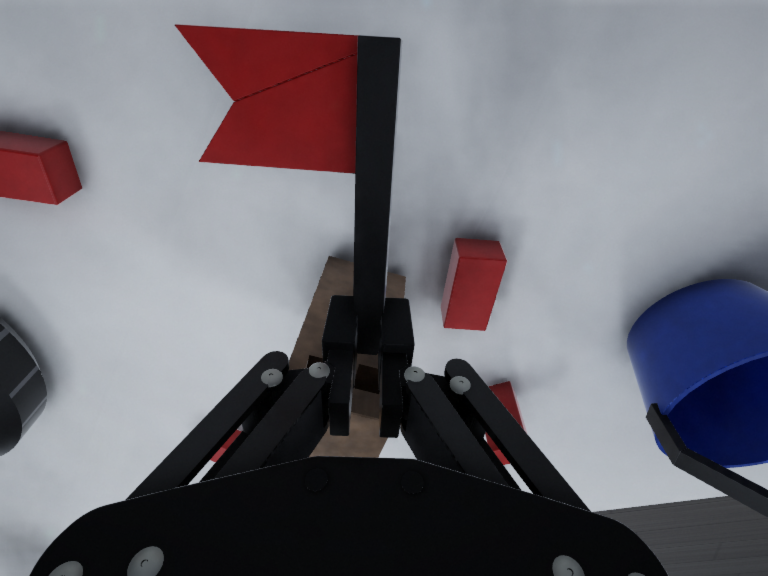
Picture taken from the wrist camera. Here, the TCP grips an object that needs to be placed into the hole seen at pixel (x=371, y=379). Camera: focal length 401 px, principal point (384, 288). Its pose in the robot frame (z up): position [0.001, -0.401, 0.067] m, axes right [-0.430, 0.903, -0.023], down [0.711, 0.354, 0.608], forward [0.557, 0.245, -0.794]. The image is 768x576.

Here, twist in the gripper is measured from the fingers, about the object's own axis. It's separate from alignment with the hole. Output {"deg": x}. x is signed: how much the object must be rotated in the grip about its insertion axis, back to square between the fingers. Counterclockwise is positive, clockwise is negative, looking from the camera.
{"deg": 5}
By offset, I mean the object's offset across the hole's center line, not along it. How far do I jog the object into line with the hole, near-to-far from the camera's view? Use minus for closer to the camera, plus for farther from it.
+6.7 mm
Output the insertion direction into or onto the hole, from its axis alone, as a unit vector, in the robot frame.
[0.98, 0.18, 0.00]
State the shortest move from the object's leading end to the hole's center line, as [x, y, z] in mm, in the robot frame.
[-1.0, 5.5, -5.6]
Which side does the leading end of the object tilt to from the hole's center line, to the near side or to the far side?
near side
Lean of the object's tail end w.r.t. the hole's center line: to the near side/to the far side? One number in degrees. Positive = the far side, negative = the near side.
4
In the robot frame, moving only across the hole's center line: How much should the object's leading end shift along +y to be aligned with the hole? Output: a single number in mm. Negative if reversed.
5.5
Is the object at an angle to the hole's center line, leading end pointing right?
yes
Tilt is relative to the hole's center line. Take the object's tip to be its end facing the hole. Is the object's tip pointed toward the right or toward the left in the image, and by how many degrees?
Toward the right, 13°
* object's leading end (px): (367, 348)
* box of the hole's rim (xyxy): [353, 363, 387, 395]
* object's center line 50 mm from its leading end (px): (375, 173)
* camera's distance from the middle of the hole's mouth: 13.5 cm
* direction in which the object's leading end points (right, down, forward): [-0.05, 0.86, 0.51]
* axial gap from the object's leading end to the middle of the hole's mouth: 19.4 mm
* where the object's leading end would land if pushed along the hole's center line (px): (353, 390)
